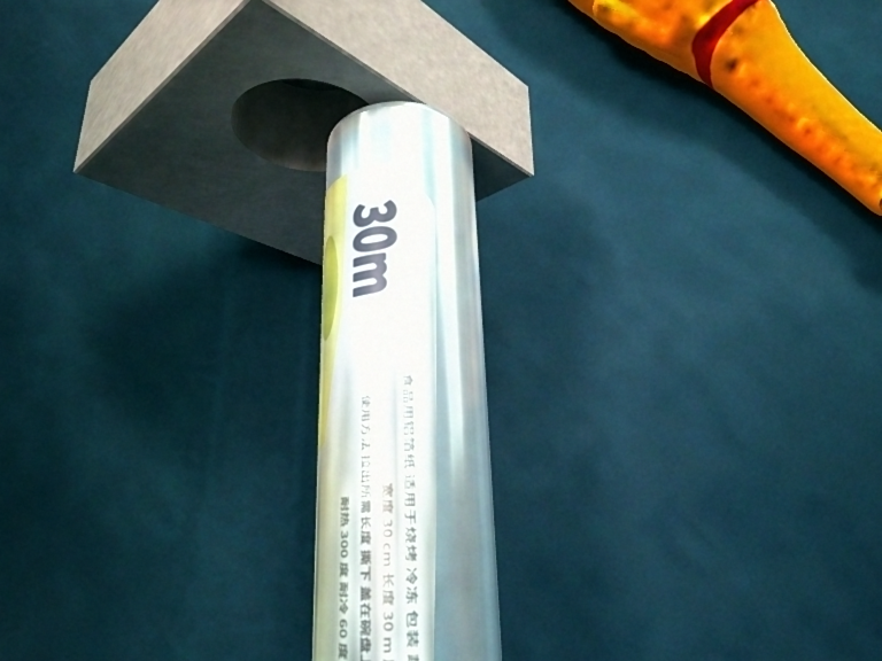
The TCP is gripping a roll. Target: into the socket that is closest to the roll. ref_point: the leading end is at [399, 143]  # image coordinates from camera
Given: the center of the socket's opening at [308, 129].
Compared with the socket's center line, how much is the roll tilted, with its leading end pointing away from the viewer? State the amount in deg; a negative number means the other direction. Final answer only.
+1

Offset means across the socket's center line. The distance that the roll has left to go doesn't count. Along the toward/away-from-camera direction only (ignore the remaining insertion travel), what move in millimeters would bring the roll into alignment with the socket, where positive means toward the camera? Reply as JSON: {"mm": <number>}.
{"mm": 2.4}

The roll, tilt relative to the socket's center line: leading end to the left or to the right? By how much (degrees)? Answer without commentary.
left, 1 deg

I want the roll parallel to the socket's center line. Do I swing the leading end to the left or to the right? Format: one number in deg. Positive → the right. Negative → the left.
+1
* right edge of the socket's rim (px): [383, 135]
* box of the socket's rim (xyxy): [230, 78, 383, 171]
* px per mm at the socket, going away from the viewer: 2.4
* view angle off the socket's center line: 55 deg
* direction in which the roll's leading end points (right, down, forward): [-0.03, -0.94, 0.34]

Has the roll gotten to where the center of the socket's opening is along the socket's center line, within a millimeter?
yes
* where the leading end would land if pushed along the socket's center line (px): [399, 142]
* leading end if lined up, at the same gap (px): [308, 131]
